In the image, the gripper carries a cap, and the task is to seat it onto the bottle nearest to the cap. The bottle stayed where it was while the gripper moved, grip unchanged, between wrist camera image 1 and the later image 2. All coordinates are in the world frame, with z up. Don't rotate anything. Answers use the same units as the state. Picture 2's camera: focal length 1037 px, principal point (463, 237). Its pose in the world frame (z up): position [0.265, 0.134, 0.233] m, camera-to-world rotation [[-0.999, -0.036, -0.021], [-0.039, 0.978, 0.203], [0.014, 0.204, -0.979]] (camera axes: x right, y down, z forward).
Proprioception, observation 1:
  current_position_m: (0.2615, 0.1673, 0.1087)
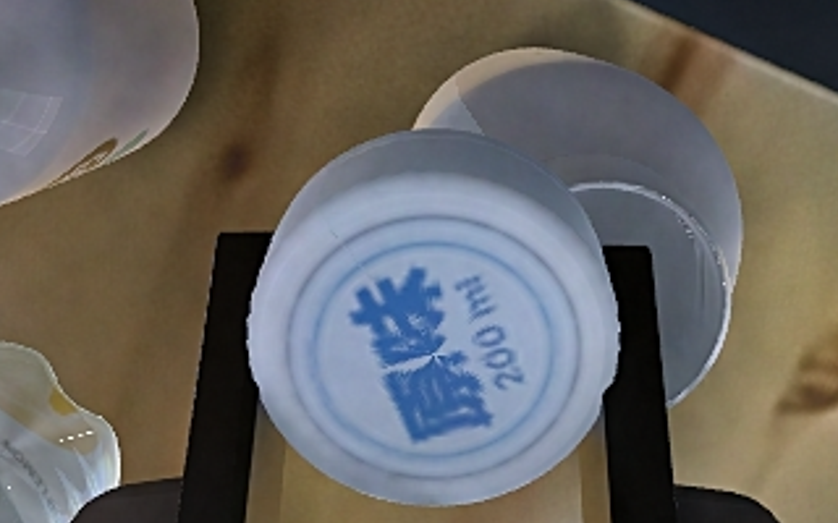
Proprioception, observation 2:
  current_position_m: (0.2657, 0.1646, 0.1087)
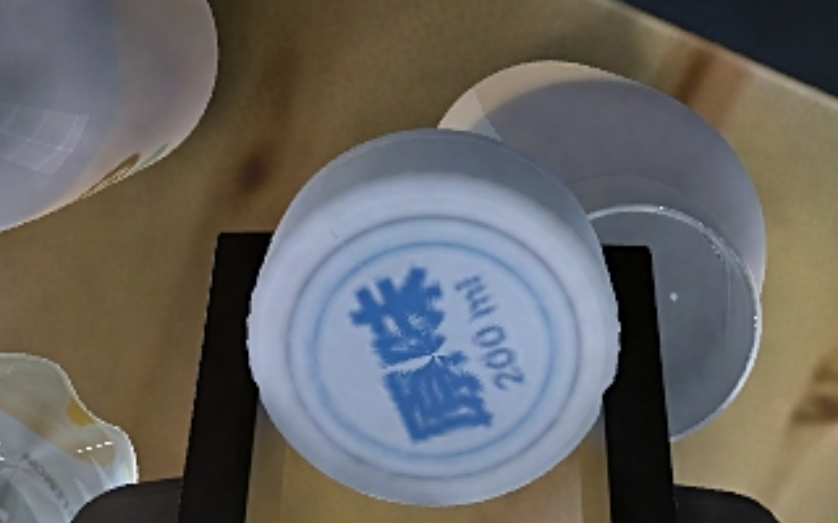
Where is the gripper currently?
(0.2657, 0.1646, 0.1087)
